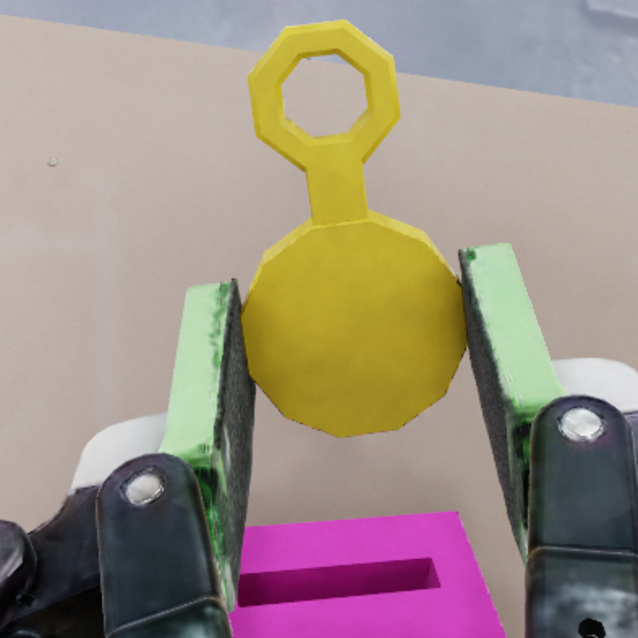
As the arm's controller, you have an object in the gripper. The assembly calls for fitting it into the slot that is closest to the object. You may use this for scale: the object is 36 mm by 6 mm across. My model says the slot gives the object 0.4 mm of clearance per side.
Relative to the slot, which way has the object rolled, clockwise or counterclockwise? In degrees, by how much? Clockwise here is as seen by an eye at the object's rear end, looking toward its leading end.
clockwise, 10.3°
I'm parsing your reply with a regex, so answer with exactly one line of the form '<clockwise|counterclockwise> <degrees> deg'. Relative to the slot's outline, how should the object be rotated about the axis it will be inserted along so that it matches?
counterclockwise 10.3 deg
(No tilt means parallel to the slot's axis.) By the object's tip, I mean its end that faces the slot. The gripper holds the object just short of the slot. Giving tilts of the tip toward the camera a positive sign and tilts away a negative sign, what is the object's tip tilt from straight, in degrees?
+11.3°
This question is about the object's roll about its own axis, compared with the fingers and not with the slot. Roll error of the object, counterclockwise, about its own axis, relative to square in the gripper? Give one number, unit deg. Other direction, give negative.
0.1
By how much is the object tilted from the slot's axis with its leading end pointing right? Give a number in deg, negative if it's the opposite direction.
16.0
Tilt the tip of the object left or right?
Left
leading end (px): (368, 425)
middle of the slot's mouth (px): (339, 581)
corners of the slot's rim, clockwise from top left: (234, 574), (431, 557), (441, 587), (238, 607)
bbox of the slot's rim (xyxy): [234, 557, 441, 607]
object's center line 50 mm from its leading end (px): (329, 133)
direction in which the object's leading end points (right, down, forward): [0.12, 0.98, 0.15]
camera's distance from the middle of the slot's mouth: 19.5 cm
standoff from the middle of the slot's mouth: 34.5 mm
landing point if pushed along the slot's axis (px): (341, 579)
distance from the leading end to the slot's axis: 0.7 mm
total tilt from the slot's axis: 19.5°
